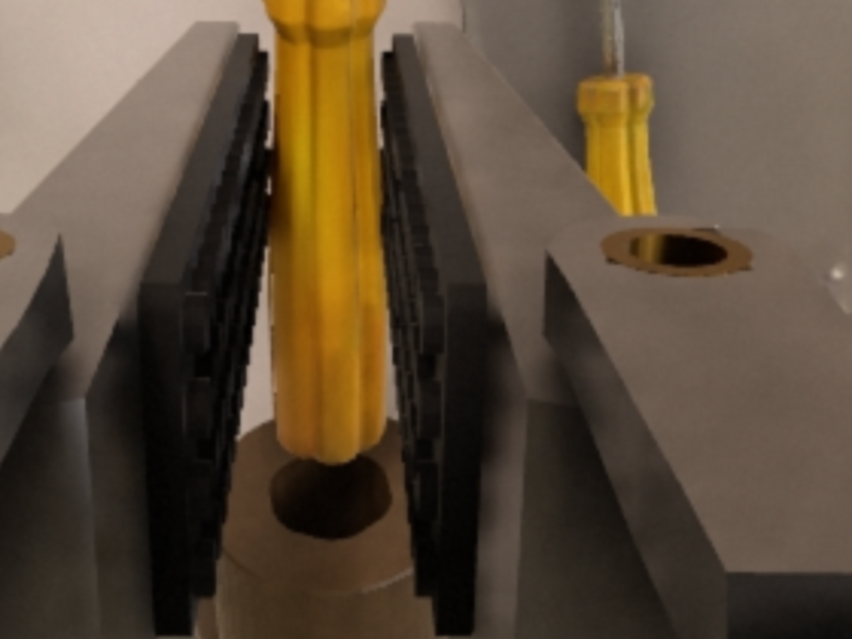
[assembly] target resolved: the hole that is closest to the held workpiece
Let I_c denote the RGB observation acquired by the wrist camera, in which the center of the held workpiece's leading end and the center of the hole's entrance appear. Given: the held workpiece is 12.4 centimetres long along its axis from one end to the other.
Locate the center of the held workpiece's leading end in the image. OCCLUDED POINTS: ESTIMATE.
(329, 435)
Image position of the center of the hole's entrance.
(330, 492)
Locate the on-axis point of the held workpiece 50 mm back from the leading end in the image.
(322, 39)
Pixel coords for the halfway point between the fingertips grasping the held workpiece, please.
(325, 137)
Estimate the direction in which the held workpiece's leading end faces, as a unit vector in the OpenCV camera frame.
[0.00, 0.79, 0.62]
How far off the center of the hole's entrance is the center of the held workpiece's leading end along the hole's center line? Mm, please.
13.4 mm
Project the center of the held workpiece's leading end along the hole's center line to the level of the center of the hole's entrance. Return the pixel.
(331, 514)
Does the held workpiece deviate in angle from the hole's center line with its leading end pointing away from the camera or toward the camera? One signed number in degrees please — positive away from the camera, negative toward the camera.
-1
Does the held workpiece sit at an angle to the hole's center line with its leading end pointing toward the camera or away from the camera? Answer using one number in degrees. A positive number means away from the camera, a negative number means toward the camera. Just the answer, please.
-1
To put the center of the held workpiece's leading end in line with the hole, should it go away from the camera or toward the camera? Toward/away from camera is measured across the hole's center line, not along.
away
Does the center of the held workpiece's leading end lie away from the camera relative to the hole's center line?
no
